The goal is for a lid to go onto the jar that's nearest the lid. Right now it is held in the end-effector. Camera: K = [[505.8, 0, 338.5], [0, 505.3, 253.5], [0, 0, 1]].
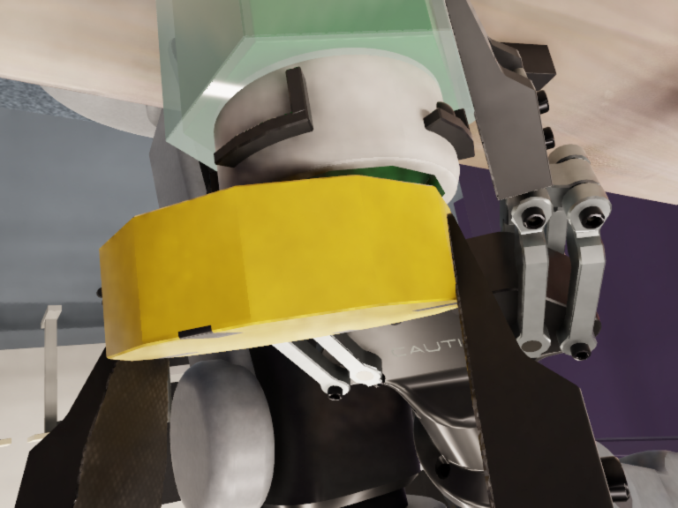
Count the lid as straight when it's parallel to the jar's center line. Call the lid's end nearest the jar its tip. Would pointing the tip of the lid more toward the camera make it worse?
Yes
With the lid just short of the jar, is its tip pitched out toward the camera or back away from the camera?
Out toward the camera
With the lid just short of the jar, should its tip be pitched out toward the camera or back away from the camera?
Back away from the camera
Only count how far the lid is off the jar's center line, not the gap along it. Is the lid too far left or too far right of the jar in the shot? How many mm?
Left, 12.2 mm
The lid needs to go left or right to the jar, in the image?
Right
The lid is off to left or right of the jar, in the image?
Left
